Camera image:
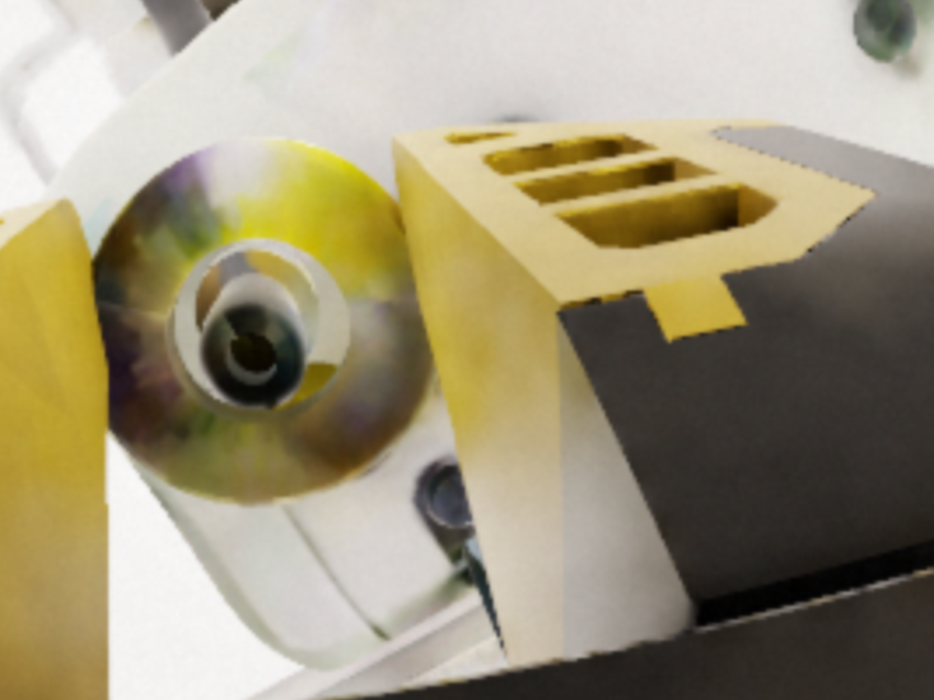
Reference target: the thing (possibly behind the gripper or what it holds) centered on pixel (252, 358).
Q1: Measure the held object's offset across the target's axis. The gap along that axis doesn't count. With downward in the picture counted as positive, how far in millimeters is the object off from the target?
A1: -4 mm
